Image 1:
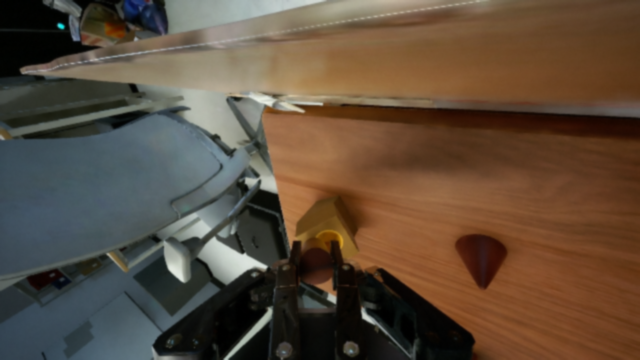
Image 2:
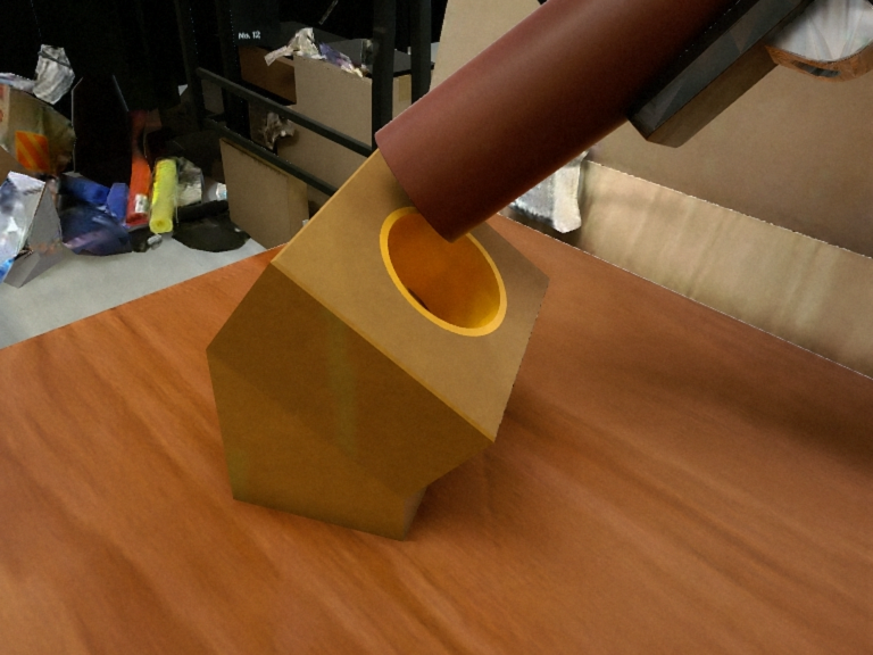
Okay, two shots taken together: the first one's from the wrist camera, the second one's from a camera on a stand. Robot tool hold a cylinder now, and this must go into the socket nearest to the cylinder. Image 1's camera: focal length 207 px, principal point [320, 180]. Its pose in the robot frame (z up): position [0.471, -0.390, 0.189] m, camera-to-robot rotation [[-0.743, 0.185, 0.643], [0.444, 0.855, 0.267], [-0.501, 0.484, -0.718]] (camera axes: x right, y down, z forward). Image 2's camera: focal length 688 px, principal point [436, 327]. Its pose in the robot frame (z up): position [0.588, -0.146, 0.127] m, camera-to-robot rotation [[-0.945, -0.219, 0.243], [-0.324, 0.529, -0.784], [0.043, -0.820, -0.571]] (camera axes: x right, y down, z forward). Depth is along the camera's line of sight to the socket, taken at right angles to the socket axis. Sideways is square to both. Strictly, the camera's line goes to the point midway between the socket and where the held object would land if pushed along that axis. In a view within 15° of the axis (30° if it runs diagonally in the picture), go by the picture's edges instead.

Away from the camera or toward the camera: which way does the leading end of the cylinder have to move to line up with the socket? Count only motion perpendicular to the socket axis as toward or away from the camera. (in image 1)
toward
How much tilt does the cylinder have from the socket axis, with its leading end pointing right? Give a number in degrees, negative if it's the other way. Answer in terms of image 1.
-3
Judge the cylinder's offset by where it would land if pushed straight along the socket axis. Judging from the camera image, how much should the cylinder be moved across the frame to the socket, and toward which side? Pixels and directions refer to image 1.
16.0 mm toward the right
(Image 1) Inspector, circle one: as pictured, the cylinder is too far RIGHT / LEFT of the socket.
Left
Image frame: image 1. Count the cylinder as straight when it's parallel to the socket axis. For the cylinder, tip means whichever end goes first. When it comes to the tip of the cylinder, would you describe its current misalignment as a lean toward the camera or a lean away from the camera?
Away
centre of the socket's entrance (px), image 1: [328, 242]
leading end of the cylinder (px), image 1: [314, 250]
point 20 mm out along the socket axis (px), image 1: [330, 254]
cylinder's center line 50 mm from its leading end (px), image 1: [315, 261]
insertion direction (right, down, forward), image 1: [-0.05, -0.32, 0.95]
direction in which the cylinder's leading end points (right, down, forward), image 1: [-0.05, 0.15, 0.99]
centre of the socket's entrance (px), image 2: [446, 268]
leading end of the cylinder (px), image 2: [415, 189]
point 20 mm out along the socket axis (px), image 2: [507, 209]
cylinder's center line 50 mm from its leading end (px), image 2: [629, 32]
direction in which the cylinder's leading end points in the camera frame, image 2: [-0.81, 0.54, 0.23]
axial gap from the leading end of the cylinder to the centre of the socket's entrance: 7.0 mm
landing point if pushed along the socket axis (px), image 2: [396, 210]
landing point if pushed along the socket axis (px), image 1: [314, 246]
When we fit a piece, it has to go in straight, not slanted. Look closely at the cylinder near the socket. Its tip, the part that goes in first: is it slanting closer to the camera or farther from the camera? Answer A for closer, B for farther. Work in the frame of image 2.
A
